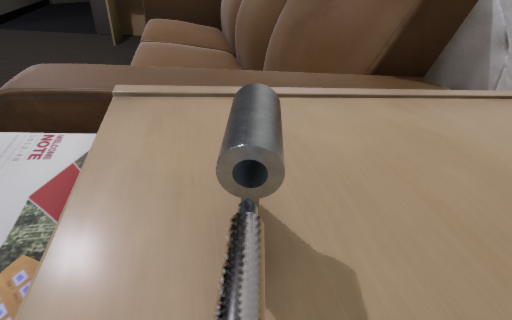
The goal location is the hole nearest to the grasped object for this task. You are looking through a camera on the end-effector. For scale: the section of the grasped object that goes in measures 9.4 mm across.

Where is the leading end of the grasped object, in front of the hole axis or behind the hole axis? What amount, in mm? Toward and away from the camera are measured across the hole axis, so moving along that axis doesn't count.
Behind, 5.4 mm
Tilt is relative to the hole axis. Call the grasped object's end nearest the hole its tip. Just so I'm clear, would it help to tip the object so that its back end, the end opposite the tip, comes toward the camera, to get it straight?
No
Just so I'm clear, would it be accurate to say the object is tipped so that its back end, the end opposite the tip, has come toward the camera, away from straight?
Yes
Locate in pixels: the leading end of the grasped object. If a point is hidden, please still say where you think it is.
(248, 199)
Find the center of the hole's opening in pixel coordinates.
(250, 174)
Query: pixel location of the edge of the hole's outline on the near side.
(251, 159)
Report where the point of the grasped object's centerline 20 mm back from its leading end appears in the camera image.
(244, 249)
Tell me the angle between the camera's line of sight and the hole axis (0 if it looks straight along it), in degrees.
39°
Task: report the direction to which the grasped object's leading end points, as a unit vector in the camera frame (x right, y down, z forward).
[0.02, -0.45, 0.89]
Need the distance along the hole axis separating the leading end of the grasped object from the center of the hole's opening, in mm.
5.2 mm
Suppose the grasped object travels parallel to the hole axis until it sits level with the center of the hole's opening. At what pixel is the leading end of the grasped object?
(249, 187)
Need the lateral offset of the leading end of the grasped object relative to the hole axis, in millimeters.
5.4 mm
